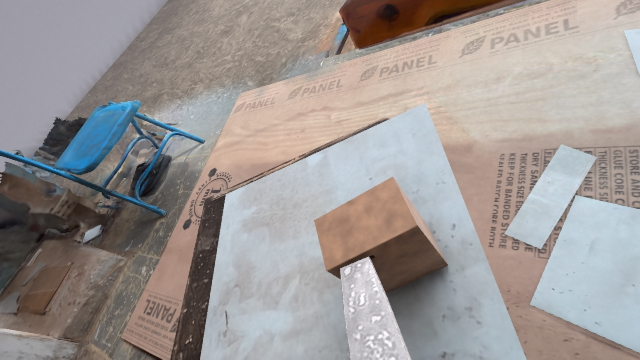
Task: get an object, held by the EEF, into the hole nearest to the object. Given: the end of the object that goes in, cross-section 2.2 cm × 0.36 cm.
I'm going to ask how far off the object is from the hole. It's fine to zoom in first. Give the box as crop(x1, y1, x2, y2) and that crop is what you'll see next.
crop(270, 200, 430, 360)
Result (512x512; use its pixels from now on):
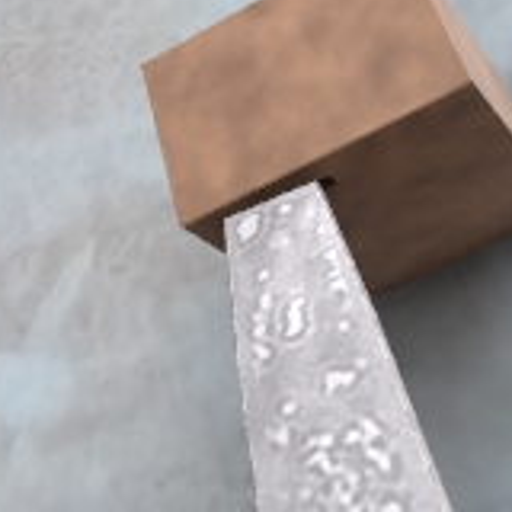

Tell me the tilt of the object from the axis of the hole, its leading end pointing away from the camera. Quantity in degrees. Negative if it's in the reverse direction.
21

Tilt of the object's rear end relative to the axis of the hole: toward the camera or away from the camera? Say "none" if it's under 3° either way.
Toward

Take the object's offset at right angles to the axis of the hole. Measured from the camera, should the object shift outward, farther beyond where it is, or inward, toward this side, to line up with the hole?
Outward

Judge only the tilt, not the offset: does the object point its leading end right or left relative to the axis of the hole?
Right

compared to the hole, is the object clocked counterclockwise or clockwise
clockwise

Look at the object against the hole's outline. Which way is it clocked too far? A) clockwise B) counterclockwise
A
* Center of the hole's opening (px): (283, 204)
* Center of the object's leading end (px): (272, 205)
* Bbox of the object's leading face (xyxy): [221, 179, 323, 231]
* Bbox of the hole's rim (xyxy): [228, 175, 338, 231]
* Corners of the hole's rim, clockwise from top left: (228, 224), (329, 175), (338, 182), (238, 231)
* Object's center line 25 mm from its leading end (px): (299, 307)
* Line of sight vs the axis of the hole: 63°
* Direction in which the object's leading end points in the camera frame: [-0.08, -0.44, 0.89]
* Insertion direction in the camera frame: [-0.20, -0.71, 0.68]
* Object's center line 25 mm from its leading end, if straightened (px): (313, 334)
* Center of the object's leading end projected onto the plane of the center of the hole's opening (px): (267, 190)
